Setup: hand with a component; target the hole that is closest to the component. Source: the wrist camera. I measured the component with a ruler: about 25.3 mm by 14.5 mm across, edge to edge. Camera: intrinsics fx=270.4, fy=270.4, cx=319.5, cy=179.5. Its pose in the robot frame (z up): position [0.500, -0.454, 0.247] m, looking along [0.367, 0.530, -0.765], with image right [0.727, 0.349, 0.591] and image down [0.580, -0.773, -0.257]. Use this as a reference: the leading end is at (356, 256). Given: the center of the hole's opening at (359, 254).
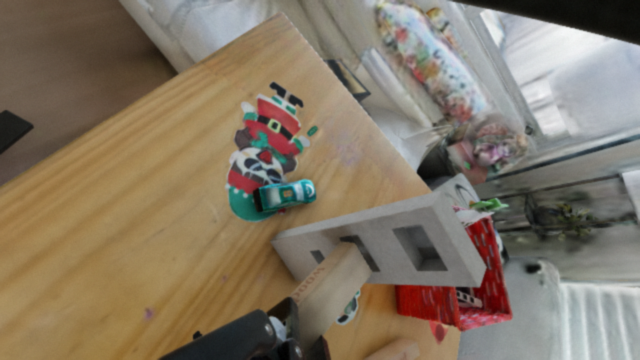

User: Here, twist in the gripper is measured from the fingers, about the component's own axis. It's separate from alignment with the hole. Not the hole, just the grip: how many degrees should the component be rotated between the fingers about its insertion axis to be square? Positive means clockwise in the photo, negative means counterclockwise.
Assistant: -4.2°
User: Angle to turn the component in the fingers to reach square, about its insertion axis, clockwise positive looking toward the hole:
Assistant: -4.2°
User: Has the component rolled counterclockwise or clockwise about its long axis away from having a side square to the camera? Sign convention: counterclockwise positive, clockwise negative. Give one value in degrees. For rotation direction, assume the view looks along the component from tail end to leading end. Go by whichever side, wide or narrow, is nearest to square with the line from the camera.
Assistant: -34.0
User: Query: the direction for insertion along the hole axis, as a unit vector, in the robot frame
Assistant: [0.41, 0.91, 0.00]
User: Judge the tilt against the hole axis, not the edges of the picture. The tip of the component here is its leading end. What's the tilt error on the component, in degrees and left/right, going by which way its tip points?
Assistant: 1.6° right
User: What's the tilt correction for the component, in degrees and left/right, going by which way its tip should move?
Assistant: 1.6° left
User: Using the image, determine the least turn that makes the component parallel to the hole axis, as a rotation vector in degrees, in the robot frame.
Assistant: [-6, 3, -2]
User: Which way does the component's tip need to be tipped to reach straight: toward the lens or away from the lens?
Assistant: Away from the lens, by 7.2°.
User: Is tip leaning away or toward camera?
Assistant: toward
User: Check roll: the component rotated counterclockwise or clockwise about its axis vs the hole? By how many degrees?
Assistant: Clockwise, 5.9°
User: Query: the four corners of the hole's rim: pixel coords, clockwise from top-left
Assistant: (338, 237), (357, 234), (380, 271), (360, 271)
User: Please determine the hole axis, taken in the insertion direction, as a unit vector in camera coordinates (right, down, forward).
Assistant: [0.61, -0.47, 0.63]
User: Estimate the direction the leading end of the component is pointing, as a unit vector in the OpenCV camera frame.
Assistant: [0.66, -0.53, 0.53]
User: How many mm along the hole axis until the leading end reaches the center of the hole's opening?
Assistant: 3 mm
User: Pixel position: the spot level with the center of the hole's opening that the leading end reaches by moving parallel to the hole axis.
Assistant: (358, 253)
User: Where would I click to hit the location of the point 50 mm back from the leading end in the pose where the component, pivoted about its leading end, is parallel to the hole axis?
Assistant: (309, 315)
